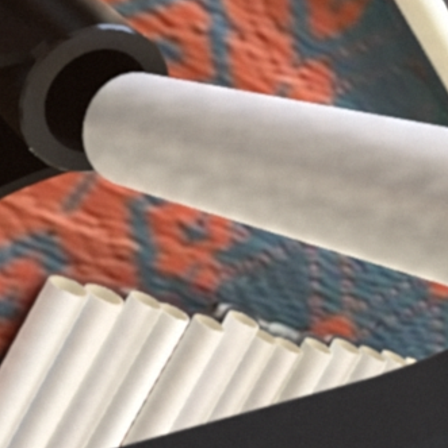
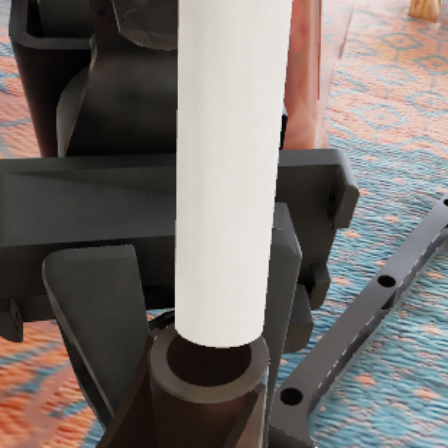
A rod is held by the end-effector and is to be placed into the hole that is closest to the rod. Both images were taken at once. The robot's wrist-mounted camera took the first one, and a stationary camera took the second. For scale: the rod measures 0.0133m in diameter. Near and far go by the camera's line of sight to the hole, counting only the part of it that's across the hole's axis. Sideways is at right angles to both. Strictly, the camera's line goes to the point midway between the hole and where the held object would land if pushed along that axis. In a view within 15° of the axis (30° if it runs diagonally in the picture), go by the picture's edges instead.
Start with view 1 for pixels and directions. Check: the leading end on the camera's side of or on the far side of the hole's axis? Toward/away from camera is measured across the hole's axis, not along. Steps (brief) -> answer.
View 1: leading end at (134, 129), hole at (98, 101)
View 2: leading end at (219, 324), hole at (209, 354)
Let g be the gap along the axis, d the offset away from view 1's camera, and s the offset downward in view 1
s ≈ -0.4 mm
In view 1 it looks 5.3 mm out along the axis: 0.55 g + 0.83 d = 5.3
In view 2 it looks 4.6 mm out along the axis: 0.67 g - 0.39 d - 0.63 s = 4.6
Solving: g = 7.4 mm, d = 1.5 mm
So: far side
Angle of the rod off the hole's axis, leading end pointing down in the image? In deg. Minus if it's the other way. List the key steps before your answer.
Leading end at (134, 129)
50 mm back along its center line: (430, 201)
If it were straight, that would be at (375, 350)
The difference has a component of 145.4 px up in the image
At about 11.23 px/mm, that's 145.4 / 11.23 = 12.9 mm
Its rear end leans asin(12.9 / 50) = 15° that way, so its leading end points down in the image
So: 15
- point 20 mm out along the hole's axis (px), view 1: (173, 170)
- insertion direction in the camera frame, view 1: [-0.56, -0.40, 0.73]
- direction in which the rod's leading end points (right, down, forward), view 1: [-0.66, -0.13, 0.74]
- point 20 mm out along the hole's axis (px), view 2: (208, 259)
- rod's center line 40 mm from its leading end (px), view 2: (233, 44)
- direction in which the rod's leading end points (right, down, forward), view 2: [-0.13, 0.86, 0.49]
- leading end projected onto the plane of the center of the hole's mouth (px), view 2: (219, 356)
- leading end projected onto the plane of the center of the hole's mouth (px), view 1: (108, 105)
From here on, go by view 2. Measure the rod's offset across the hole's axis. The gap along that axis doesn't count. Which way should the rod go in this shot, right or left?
It should go left.
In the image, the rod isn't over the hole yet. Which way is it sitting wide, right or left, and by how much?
Right, 1.5 mm
